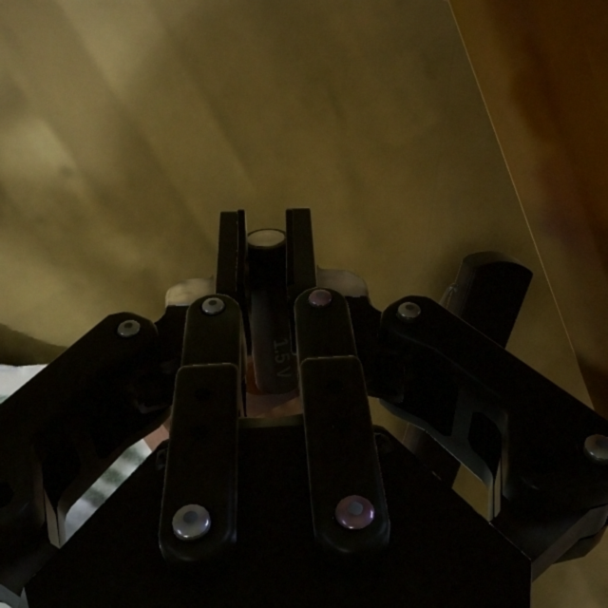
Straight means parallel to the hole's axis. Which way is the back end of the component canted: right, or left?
It's canted left.

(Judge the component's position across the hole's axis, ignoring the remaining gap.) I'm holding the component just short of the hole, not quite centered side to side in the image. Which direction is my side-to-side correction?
Leftward.

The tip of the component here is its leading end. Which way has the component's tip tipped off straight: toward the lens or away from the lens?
Toward the lens, by 9°.

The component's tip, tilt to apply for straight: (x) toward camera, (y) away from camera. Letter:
y

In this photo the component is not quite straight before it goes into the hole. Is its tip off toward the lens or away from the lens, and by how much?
Toward the lens, 9°

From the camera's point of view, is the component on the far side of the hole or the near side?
The near side

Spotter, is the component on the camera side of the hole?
Yes

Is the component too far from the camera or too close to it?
Too close to the camera, by 3.9 mm.
